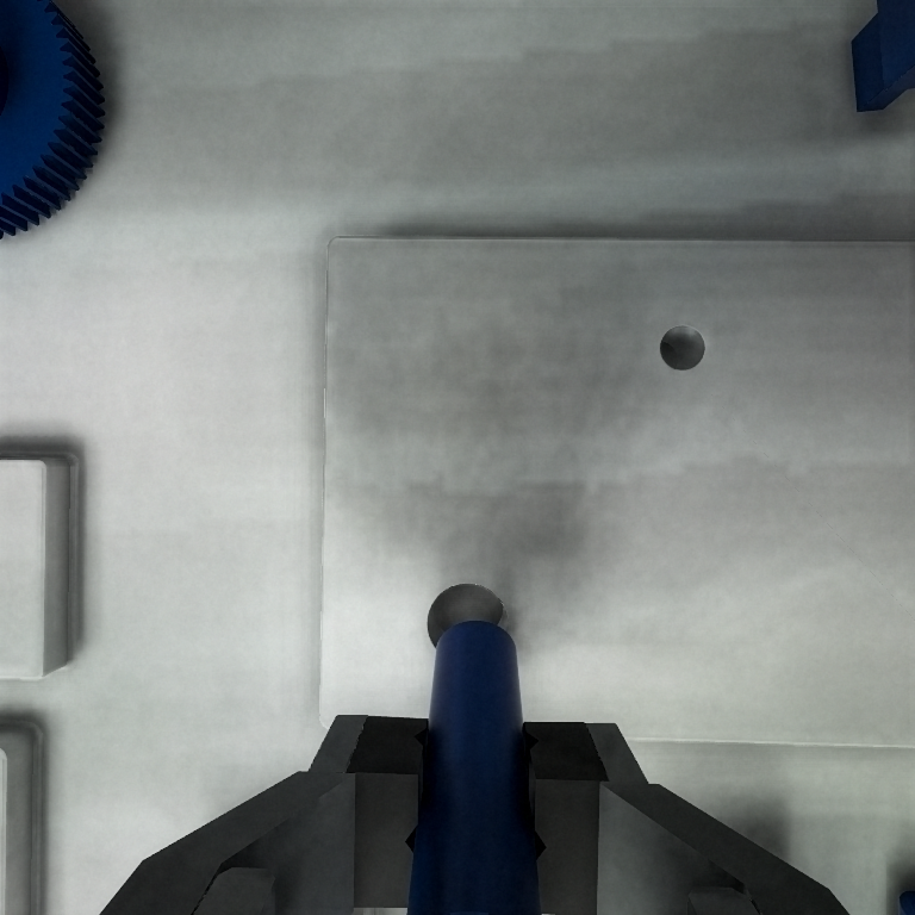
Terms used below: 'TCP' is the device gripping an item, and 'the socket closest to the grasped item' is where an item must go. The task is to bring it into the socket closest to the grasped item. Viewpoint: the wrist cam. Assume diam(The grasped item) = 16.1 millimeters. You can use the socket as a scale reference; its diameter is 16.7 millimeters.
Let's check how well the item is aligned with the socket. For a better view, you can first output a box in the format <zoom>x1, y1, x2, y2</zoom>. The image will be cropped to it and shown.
<zoom>210, 465, 660, 915</zoom>
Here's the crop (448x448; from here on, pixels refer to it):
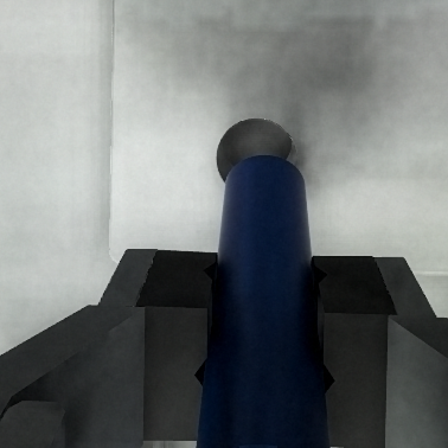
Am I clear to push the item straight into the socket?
Not yet. Tilt the item's back end 20.6° to the near side, pivoting on its leading end. Shift the item 1.7 mm left and 4.1 mm to the near side. Then push it straight in.
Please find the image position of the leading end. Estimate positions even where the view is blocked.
x=265, y=186
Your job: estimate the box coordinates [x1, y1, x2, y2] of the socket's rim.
[217, 119, 295, 198]
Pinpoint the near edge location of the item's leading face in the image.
x=264, y=153
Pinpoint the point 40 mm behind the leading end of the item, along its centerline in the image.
x=263, y=405
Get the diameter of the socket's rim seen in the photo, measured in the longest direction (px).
80 px
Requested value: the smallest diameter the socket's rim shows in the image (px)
78 px
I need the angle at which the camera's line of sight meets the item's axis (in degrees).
41.4°
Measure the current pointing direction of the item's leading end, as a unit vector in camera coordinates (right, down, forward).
[0.04, -0.35, 0.93]
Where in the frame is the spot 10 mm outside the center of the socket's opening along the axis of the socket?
x=256, y=175
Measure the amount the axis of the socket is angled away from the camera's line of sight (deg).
18.1°
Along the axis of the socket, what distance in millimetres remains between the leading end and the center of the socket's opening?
4.8 mm
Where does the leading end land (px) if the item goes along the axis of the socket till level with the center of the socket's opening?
x=264, y=177
